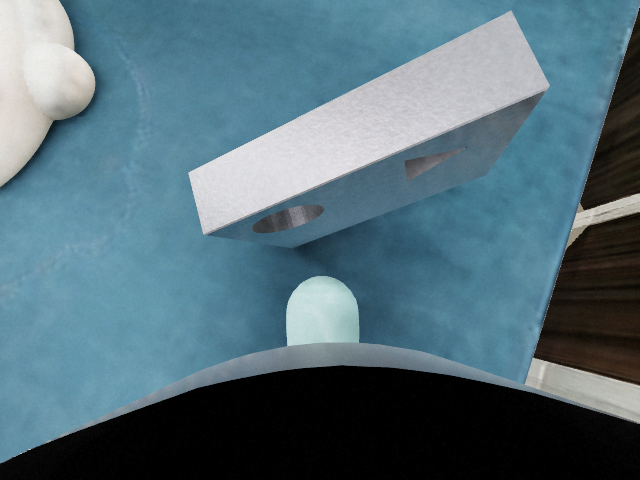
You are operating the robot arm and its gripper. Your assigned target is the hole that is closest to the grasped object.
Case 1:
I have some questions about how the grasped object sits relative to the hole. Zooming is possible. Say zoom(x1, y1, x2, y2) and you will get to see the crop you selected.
zoom(200, 180, 410, 390)
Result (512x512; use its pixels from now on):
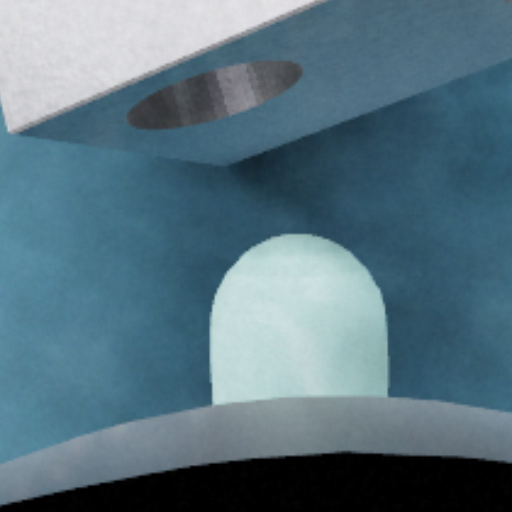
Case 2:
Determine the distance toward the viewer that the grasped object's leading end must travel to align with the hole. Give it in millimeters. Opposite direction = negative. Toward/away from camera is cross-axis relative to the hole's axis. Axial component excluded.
2.2
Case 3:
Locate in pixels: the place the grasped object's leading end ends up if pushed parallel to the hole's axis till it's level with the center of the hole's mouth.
x=251, y=90
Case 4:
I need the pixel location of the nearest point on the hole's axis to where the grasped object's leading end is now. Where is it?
x=260, y=244
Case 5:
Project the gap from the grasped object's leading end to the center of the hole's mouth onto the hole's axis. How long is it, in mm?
28.7 mm
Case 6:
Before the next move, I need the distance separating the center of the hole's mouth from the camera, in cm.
14.2 cm
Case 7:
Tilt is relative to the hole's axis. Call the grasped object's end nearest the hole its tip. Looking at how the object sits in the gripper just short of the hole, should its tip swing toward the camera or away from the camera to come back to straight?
Its tip should swing 7° away from the camera.
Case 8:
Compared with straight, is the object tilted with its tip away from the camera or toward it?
It's tilted with its tip toward the camera.
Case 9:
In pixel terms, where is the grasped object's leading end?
x=296, y=233
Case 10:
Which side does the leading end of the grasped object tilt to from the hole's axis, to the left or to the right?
right
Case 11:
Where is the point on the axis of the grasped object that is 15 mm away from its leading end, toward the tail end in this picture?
x=297, y=316
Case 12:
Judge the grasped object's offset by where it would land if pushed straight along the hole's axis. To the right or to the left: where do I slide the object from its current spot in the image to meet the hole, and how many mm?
To the left, 6.8 mm
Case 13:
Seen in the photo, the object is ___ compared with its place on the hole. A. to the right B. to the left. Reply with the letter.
A
